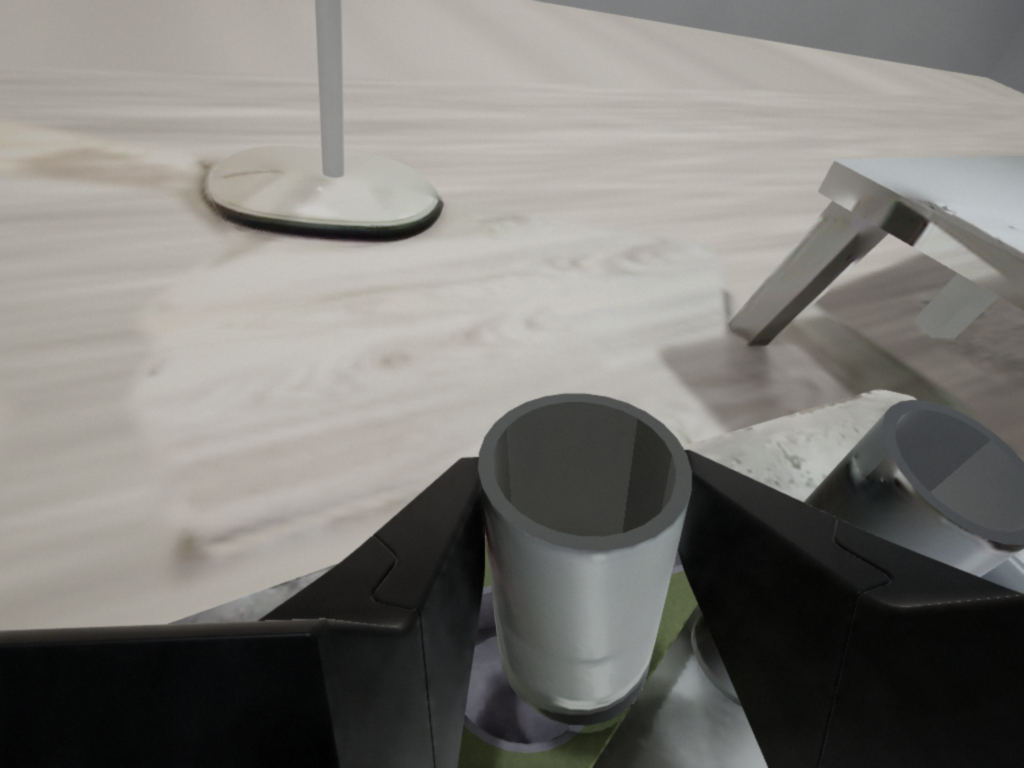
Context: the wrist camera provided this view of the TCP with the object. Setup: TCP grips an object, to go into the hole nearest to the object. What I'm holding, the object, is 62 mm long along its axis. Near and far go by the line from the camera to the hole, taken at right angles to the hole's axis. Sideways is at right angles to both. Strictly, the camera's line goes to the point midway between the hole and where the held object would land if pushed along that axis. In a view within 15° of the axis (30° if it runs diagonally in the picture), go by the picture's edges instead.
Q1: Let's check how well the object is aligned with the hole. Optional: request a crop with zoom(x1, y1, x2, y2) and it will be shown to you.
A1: zoom(280, 308, 740, 768)
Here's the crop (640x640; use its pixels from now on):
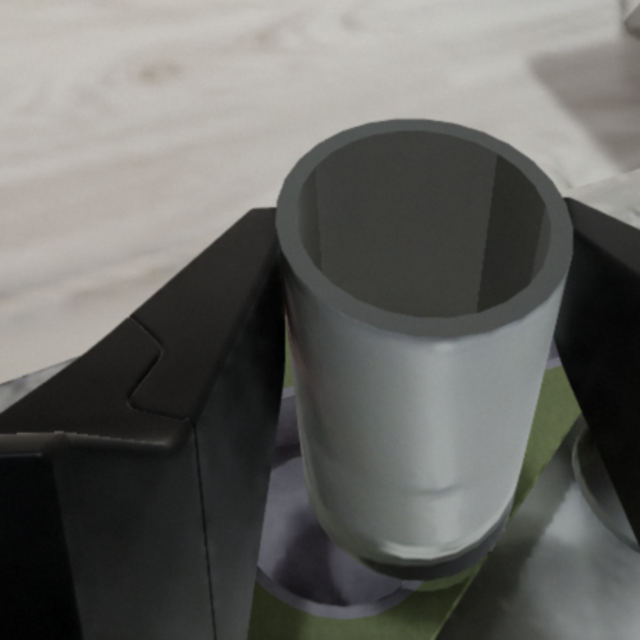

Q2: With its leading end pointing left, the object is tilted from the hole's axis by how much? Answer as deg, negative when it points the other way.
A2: -12

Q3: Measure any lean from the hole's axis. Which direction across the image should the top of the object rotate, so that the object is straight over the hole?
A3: Right

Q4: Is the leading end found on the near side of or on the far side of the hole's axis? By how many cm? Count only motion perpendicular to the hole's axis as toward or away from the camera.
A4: 0.54 cm to the far side

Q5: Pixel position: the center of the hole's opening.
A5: (331, 489)

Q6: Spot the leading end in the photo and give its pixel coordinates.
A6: (407, 471)

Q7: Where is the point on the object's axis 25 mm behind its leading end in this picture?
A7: (411, 389)

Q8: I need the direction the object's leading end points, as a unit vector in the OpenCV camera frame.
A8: [0.04, 0.76, 0.65]

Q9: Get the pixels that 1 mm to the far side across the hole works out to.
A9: 5.8

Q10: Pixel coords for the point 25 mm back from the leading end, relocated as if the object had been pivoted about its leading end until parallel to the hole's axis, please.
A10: (447, 395)

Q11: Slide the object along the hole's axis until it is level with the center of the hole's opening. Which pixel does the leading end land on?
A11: (395, 492)

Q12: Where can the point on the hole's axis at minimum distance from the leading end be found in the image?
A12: (340, 468)
